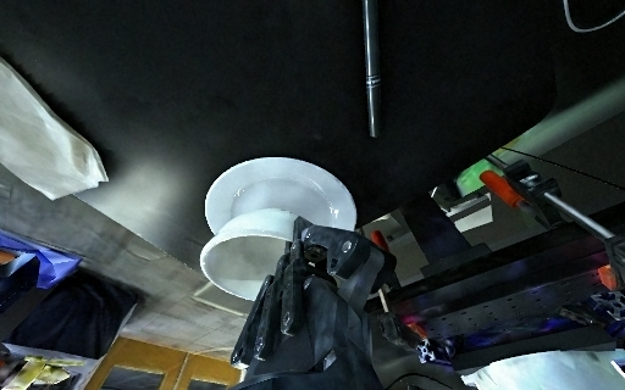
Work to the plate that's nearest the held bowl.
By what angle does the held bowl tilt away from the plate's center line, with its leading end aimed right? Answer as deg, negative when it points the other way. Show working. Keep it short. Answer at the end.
Leading end at (276, 228)
50 mm back along its center line: (269, 263)
If it were straight, that would be at (271, 263)
The difference has a component of 1.7 px left
At about 0.94 px/mm, that's 1.7 / 0.94 = 1.8 mm
Its rear end leans asin(1.8 / 50) = 2° that way, so its leading end points right
Final answer: 2
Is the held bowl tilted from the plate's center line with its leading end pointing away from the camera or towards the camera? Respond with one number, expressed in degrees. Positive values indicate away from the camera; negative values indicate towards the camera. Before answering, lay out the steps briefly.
If it were straight, the held bowl would be seen about 48° from end-on
It's seen about 49° from end-on
Its rear end leans 49 - 48 = 1° away from the camera, so its leading end points towards the camera
Final answer: -1
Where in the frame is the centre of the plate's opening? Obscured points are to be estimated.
(282, 224)
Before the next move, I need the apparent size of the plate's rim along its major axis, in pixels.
143 px
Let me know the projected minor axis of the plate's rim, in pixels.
100 px
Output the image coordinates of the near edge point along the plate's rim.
(292, 164)
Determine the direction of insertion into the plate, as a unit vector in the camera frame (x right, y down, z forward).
[-0.02, -0.61, 0.79]
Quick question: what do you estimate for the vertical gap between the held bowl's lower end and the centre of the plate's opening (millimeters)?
5.9 mm
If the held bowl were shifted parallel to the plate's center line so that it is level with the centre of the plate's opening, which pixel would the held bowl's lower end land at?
(277, 225)
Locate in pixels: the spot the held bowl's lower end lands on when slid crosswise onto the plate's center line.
(282, 228)
